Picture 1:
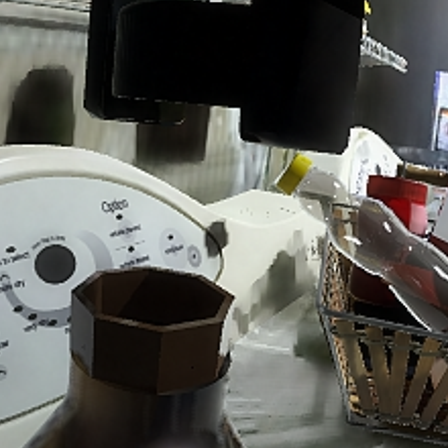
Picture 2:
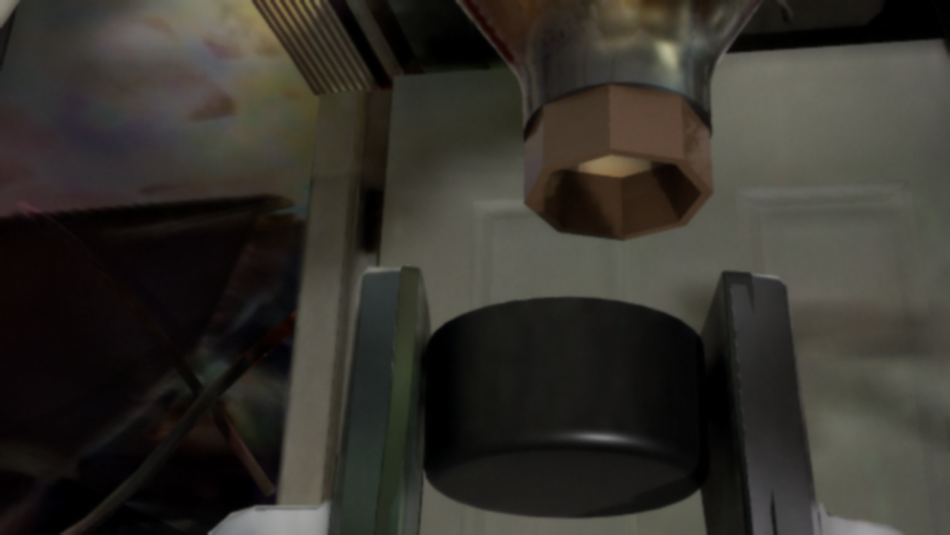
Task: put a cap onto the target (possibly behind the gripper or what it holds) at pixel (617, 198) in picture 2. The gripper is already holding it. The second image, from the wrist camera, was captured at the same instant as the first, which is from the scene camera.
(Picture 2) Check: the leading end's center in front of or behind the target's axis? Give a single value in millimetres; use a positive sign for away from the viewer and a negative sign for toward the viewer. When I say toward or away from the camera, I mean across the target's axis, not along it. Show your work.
Picture 2: leading end at (563, 352), target at (617, 198)
Picture 1: leading end at (202, 102), target at (154, 293)
Let g be the gap along the axis, d the offset away from picture 2's camera, and s the offset to the right in picture 2
s ≈ -6.9 mm
In picture 2 it looks 17.1 mm out along the axis: 0.87 g + 0.49 d + 0.01 s = 17.1
In picture 1 it looks 32.7 mm out along the axis: 0.92 g - 0.28 d - 0.26 s = 32.7
Solving: g = 28.7 mm, d = -16.0 mm
Answer: -16.0

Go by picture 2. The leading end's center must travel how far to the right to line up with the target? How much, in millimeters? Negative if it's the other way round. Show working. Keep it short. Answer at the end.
Leading end at (563, 352), target at (617, 198)
Gap along the axis ≈ 28.6 mm
Pushed straight on, it lands at (563, 136)
Its miss has a component of 53.1 px to the left
Scale that way ≈ 7.76 px/mm
Offset = 53.1 / 7.76 = 6.8 mm
Answer: 6.8
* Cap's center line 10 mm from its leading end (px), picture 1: (207, 44)
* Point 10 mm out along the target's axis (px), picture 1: (159, 231)
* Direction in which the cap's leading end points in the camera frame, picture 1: [-0.05, 0.94, 0.34]
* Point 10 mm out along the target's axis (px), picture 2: (619, 264)
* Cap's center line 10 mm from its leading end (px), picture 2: (564, 437)
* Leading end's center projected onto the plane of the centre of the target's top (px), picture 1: (189, 261)
